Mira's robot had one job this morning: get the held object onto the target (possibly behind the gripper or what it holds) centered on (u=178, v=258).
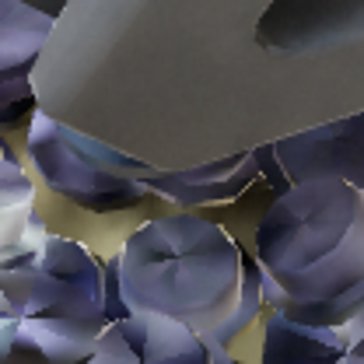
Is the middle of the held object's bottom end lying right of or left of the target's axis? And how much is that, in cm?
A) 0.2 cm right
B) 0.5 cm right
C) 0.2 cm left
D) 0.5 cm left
C
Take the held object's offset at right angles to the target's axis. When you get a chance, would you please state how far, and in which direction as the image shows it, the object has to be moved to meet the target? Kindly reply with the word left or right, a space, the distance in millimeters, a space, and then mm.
right 2 mm
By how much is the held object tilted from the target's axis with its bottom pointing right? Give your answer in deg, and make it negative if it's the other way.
-2
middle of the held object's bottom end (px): [142, 110]
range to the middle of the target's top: 18.1 cm
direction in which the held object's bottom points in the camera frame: [0.15, 0.70, 0.70]
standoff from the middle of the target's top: 1.8 cm
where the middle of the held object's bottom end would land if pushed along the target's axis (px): [158, 260]
